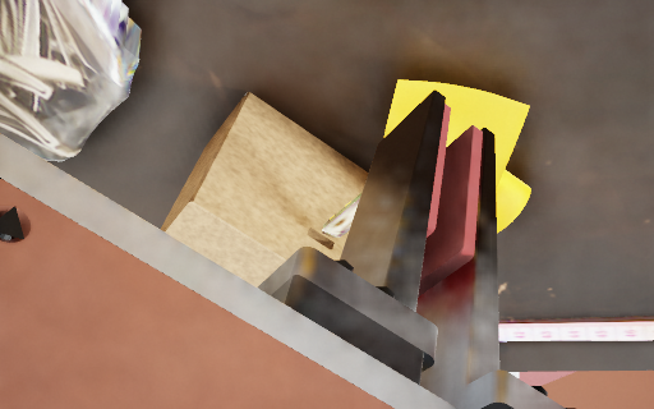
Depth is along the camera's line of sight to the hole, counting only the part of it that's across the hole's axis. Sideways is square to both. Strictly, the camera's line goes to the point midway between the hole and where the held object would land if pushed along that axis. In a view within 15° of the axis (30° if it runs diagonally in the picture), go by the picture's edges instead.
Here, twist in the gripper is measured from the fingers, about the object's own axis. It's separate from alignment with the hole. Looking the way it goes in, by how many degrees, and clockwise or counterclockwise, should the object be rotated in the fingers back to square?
It should be rotated 13° clockwise back to square.

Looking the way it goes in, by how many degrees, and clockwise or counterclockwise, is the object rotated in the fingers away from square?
It's rotated 13° counterclockwise away from square.

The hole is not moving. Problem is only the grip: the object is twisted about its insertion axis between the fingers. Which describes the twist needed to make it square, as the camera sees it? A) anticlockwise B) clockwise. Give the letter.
B

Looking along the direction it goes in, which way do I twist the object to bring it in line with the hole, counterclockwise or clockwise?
Twist it 13° clockwise.

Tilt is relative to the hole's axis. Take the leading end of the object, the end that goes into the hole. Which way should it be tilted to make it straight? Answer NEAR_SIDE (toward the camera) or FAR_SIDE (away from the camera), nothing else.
NEAR_SIDE

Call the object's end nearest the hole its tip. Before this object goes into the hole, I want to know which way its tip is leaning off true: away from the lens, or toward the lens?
Away from the lens

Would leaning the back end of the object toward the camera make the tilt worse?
Yes
